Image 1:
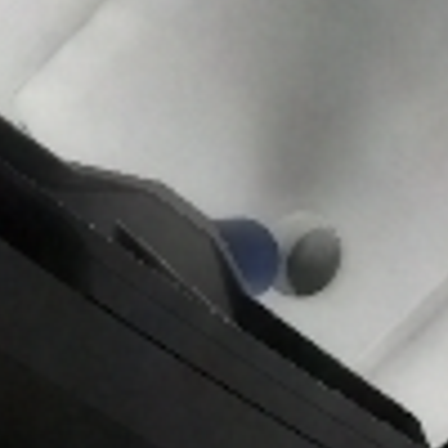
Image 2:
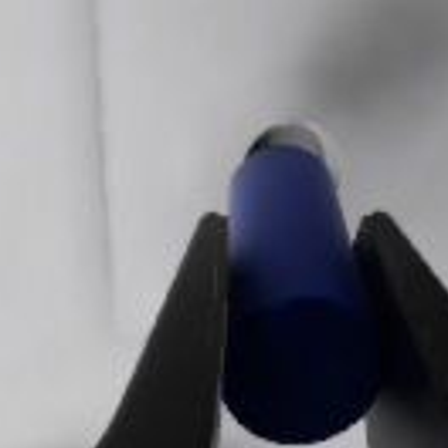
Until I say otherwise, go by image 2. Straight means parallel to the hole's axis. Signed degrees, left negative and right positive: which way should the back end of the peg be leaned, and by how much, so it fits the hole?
+7°
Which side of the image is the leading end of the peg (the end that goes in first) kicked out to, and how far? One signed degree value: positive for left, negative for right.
-7°
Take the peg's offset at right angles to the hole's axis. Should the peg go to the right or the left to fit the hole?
It should go to the right.
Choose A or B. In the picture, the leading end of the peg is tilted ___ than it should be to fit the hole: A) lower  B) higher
B
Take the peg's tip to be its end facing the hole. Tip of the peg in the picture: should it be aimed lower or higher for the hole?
lower
